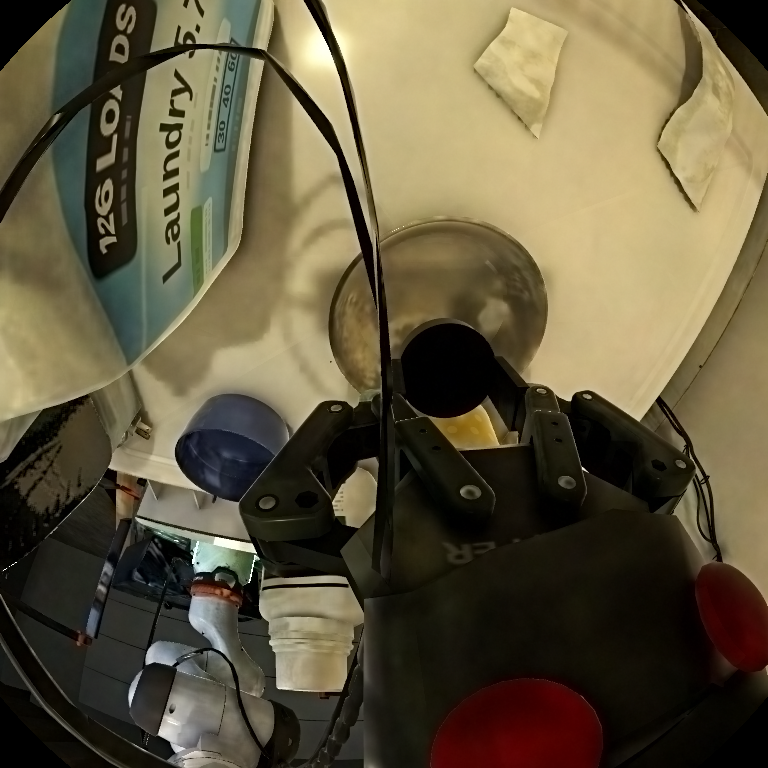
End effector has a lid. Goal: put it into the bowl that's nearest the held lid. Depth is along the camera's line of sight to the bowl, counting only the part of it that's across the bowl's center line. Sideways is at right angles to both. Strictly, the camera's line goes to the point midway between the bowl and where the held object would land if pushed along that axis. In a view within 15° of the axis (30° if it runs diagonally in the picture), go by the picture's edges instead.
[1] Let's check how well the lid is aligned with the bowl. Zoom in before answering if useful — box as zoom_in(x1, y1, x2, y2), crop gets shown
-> zoom_in(250, 130, 620, 500)
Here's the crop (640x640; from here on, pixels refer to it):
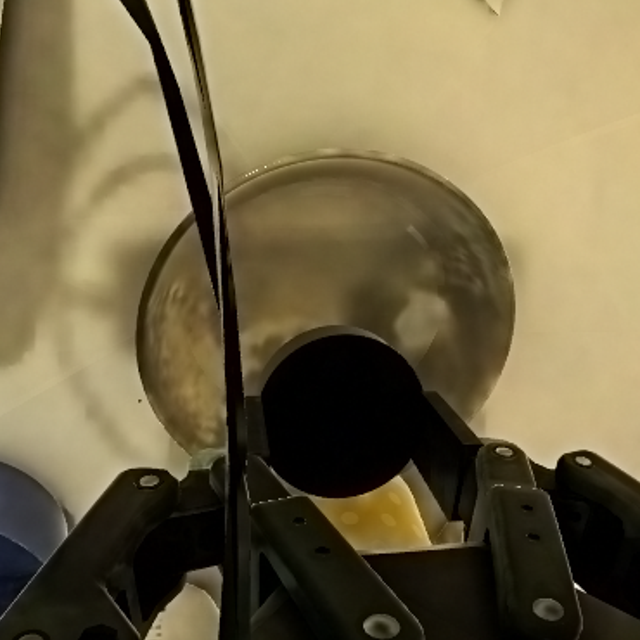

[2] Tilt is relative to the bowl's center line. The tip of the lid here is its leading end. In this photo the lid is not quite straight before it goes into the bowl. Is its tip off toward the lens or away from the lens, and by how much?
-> Away from the lens, 17°

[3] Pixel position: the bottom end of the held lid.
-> [334, 404]

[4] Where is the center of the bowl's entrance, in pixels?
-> [337, 348]

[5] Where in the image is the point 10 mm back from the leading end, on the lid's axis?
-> [340, 415]

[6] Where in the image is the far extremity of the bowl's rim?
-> [386, 476]

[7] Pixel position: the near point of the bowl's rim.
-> [263, 173]

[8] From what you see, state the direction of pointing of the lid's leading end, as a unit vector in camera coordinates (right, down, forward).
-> [-0.01, -0.36, 0.93]

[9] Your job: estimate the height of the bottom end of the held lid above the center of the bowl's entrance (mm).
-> 33.9

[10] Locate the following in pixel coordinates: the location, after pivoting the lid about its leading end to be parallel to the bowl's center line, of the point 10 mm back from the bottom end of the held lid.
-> [341, 424]

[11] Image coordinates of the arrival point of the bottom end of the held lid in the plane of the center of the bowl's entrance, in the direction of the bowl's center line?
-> [314, 349]

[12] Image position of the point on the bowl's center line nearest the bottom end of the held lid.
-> [361, 403]

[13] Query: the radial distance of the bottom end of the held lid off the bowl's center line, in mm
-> 8.5
